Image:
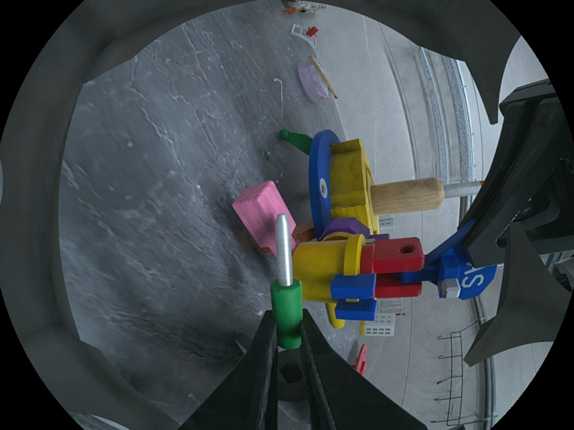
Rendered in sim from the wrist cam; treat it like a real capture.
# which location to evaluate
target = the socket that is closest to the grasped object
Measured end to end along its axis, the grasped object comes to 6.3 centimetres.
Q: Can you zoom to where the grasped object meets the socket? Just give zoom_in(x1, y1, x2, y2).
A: zoom_in(190, 270, 340, 420)
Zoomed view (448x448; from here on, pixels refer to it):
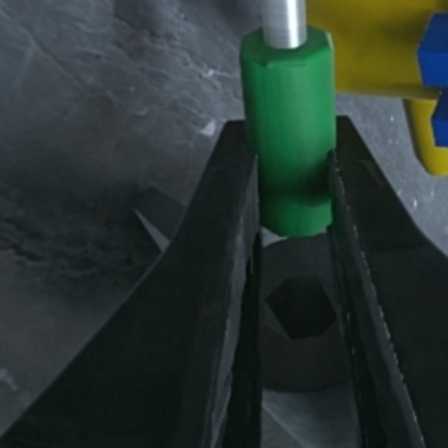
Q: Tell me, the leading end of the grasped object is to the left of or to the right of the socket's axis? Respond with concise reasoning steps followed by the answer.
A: Leading end at (295,214), socket at (302,306)
Gap along the axis ≈ 27.8 mm
Pushed straight in, it lands at (333,293)
Its miss has a component of 32.5 px to the right
Scale that way ≈ 5.16 px/mm
Offset = 32.5 / 5.16 = 6.3 mm
Answer: Right
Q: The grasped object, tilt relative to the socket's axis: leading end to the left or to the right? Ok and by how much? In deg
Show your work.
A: Leading end at (295,214)
30 mm back along its center line: (286,62)
If it were straight, that would be at (239,83)
The difference has a component of 52.7 px to the right
At about 7.09 px/mm, that's 52.7 / 7.09 = 7.4 mm
Its tail end leans asin(7.4 / 30) = 14° that way, so its leading end points to the left
Answer: 14 degrees left
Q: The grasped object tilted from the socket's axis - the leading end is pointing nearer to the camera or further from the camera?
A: Nearer
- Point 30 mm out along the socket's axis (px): (256,221)
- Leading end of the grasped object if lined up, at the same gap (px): (260,228)
